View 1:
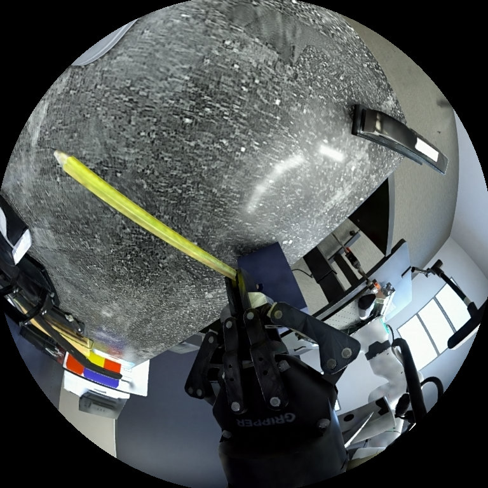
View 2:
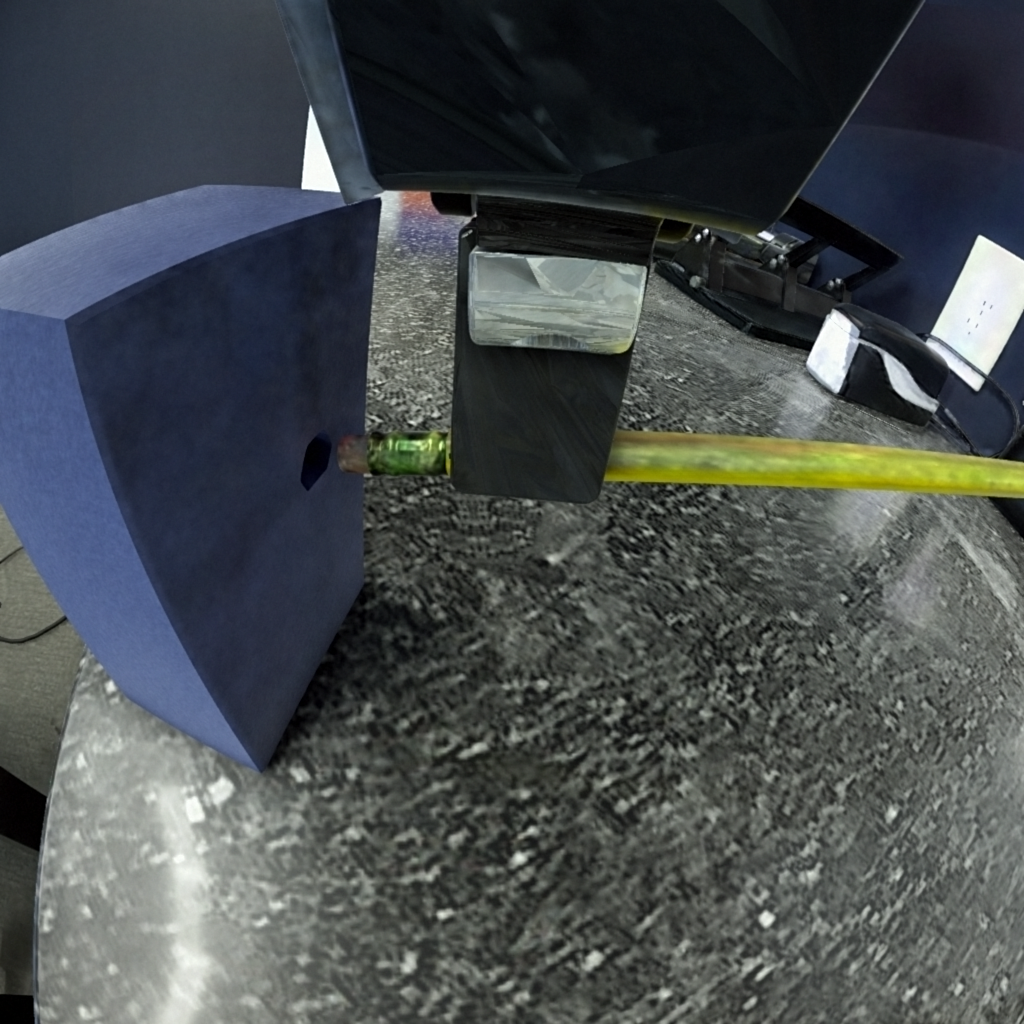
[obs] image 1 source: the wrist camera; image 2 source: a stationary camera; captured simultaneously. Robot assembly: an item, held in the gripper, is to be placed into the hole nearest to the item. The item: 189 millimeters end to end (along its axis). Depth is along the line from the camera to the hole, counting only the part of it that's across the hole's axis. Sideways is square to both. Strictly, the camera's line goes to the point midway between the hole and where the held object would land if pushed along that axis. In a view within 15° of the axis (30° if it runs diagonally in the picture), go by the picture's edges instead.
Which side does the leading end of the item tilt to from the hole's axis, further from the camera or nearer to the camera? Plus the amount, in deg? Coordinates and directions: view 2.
Further, 1 degree
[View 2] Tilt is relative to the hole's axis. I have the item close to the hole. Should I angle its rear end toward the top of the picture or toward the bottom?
Bottom
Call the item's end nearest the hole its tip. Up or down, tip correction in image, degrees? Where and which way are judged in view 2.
Up 16°
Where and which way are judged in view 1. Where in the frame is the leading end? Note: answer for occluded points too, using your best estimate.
(256, 287)
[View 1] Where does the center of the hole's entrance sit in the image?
(258, 287)
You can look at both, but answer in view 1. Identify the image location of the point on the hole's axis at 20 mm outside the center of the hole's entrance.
(251, 276)
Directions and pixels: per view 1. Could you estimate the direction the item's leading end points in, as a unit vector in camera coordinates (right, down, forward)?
[0.52, 0.45, 0.72]
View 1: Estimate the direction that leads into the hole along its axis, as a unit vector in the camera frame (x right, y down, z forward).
[0.41, 0.68, 0.60]
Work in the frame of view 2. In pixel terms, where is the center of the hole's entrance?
(316, 461)
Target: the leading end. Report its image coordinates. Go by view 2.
(342, 454)
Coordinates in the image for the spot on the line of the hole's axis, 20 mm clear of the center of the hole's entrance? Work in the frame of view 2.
(428, 496)
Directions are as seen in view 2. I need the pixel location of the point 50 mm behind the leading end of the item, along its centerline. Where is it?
(655, 457)
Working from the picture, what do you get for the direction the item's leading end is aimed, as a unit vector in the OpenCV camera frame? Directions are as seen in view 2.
[-1.00, -0.02, 0.05]
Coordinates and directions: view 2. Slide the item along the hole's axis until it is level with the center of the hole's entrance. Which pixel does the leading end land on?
(321, 447)
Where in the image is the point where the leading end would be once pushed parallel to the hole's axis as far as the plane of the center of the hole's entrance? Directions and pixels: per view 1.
(257, 289)
